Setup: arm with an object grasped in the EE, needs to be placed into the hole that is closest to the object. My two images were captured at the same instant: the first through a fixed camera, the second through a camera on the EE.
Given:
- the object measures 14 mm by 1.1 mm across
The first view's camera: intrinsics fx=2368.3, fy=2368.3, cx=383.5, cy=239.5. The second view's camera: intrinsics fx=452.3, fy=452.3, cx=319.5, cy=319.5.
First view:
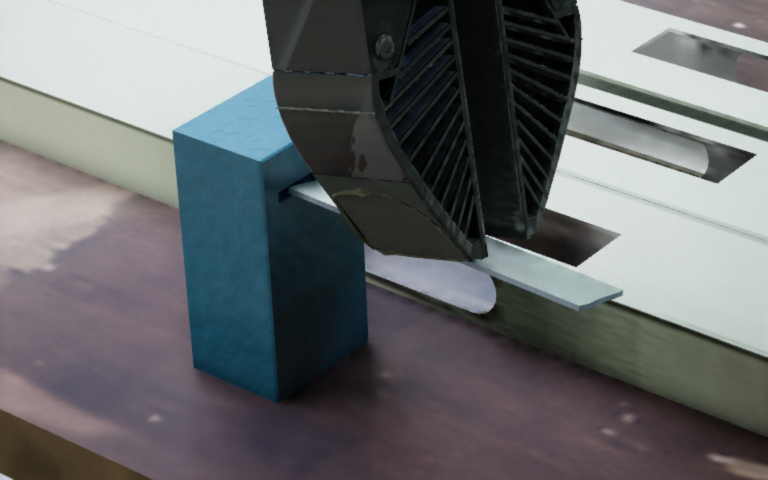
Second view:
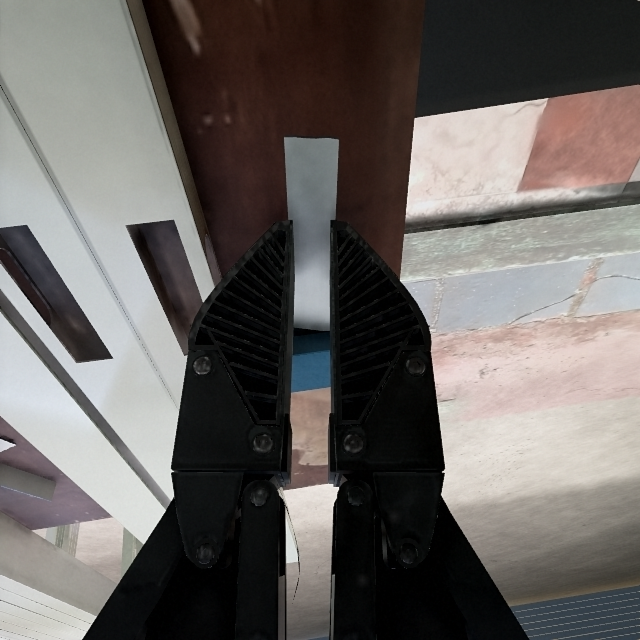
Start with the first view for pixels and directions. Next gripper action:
Swing the object's back end 4° to the far side, pivoting on its leading end. Roll it 13° counterclockwise, as seen from its back end. Then slide it straight in.
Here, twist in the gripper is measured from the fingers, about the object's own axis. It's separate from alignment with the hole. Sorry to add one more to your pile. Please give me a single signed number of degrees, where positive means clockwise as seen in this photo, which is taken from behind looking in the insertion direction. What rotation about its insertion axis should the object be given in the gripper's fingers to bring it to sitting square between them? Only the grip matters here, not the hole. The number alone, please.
-6
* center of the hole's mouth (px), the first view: (302, 183)
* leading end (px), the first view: (310, 183)
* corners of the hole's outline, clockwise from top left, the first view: (278, 192), (326, 163), (327, 173), (278, 203)
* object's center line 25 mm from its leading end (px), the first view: (400, 220)
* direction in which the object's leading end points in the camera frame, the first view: [-0.74, -0.30, 0.60]
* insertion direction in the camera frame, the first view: [-0.78, -0.29, 0.55]
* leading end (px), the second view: (312, 328)
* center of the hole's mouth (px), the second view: (312, 331)
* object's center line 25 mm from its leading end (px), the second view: (312, 280)
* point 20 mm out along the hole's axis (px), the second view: (308, 294)
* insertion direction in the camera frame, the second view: [0.06, 0.66, 0.75]
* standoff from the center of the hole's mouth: 2 mm
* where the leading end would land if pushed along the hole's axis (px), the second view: (312, 332)
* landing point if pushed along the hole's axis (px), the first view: (302, 181)
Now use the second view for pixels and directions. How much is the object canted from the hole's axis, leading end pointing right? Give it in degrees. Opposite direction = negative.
-4
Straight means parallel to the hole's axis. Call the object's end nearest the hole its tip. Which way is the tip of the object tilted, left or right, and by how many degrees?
Left, 4 degrees
